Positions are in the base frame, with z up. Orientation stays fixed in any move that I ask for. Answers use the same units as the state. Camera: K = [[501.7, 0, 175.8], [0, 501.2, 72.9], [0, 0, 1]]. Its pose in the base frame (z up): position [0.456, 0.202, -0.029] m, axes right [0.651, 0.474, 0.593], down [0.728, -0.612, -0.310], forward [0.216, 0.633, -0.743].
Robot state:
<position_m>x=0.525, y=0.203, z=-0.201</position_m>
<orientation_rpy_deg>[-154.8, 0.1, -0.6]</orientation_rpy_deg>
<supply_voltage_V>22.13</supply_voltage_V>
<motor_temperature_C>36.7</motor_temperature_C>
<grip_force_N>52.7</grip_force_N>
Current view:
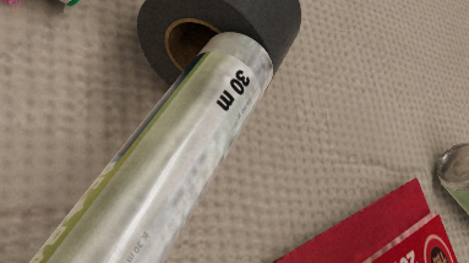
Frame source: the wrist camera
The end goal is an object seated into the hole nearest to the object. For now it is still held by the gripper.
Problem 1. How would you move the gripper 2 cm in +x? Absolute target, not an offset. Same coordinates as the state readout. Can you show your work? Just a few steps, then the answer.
Now at x=0.525, y=0.203, z=-0.201
Move by x=0.020, y=0.000, z=0.000
x: 0.525 + 0.020 = 0.545
y: 0.203 + 0.000 = 0.203
z: -0.201 + 0.000 = -0.201
Final answer: x=0.545, y=0.203, z=-0.201
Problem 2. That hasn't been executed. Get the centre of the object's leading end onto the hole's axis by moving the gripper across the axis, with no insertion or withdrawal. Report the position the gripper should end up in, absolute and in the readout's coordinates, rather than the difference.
x=0.512, y=0.203, z=-0.220
